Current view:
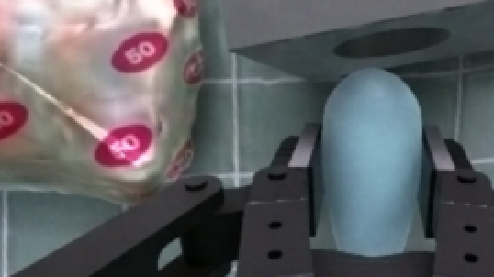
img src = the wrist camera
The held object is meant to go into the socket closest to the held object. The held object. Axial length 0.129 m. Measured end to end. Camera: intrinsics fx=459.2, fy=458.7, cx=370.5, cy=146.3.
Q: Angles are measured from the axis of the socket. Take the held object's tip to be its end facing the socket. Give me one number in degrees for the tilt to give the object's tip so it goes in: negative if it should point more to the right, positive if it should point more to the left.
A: +8°

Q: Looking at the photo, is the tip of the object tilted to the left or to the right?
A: To the right.
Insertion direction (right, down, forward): [-0.14, -0.99, 0.00]
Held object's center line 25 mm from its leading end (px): (371, 147)
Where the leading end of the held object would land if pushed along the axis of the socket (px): (369, 49)
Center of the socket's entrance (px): (391, 44)

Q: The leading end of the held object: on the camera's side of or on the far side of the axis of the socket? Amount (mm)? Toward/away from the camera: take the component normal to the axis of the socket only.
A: Can't tell exactly from this view: somewhere between 2.0 mm to the camera's side and 10.0 mm to the far side. I'd look again from closer, or from another side.
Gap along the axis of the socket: 6.3 mm
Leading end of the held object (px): (372, 69)
